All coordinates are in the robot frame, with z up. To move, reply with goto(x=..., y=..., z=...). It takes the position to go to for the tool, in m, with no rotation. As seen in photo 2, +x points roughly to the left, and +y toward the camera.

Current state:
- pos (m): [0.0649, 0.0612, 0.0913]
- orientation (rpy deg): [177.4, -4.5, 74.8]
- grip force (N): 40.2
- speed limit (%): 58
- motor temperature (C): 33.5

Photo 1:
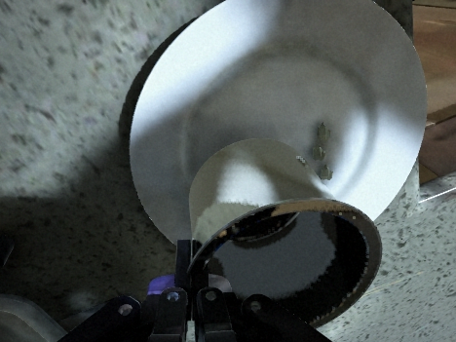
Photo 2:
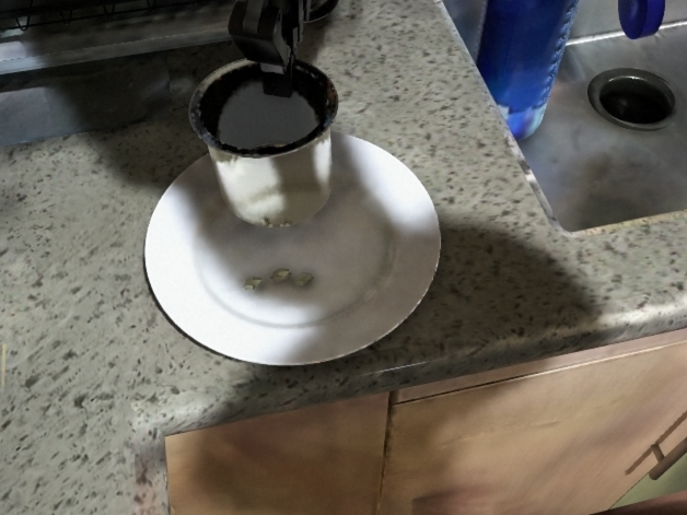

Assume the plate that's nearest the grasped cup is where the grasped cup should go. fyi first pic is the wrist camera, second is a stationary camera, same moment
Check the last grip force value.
40.2 N

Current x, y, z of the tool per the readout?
[0.0649, 0.0612, 0.0913]
